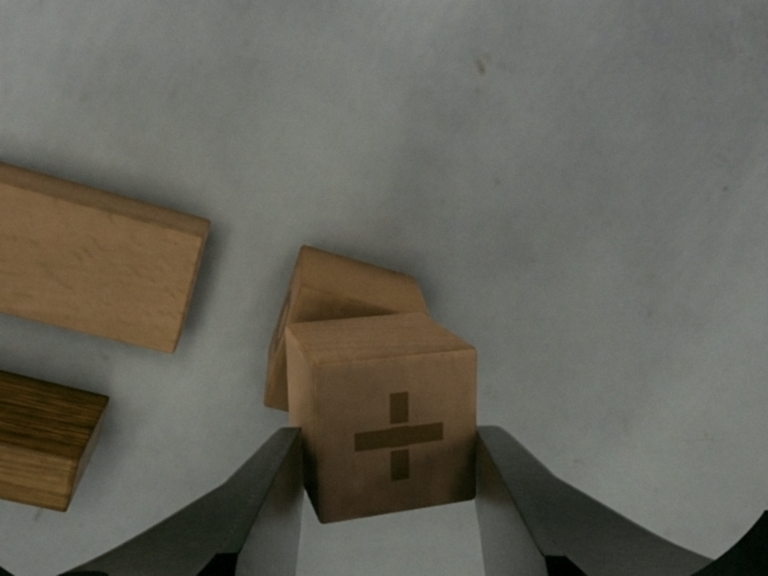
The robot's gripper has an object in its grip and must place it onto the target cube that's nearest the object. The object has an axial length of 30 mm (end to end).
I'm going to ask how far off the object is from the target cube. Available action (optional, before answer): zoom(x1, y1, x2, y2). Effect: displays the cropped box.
zoom(160, 210, 500, 550)
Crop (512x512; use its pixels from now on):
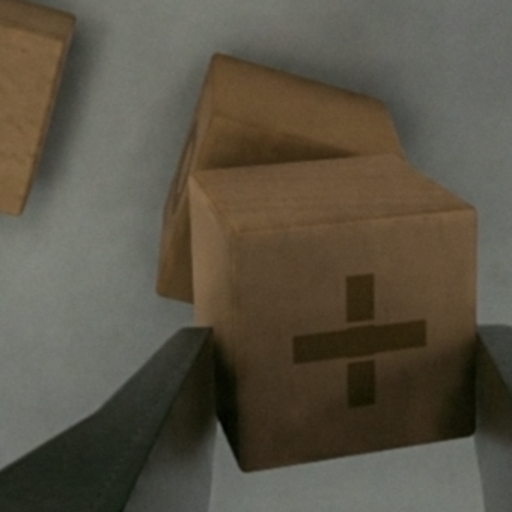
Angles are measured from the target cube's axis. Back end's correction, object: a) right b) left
b
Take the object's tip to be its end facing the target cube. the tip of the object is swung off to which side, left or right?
left
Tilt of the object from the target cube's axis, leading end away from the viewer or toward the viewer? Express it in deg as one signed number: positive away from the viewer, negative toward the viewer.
8
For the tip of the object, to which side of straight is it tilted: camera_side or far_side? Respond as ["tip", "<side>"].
["tip", "far_side"]
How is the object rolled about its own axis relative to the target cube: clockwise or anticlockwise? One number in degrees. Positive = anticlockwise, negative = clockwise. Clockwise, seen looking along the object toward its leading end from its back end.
18
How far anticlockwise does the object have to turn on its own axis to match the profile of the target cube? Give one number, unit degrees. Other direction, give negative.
-18
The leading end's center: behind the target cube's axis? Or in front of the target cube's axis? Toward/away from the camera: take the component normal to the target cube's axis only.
Behind
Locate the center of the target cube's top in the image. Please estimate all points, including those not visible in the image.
[282, 234]
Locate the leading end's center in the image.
[296, 262]
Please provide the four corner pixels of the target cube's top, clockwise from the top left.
[211, 112], [414, 169], [346, 345], [152, 298]
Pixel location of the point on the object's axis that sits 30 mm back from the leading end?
[361, 340]
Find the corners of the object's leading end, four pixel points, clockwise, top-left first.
[187, 170], [395, 152], [396, 347], [196, 374]
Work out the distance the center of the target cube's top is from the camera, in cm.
16.9 cm
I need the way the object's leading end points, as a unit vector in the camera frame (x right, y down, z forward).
[-0.29, -0.19, 0.94]
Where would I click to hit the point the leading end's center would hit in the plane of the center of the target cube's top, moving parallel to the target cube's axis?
[294, 245]
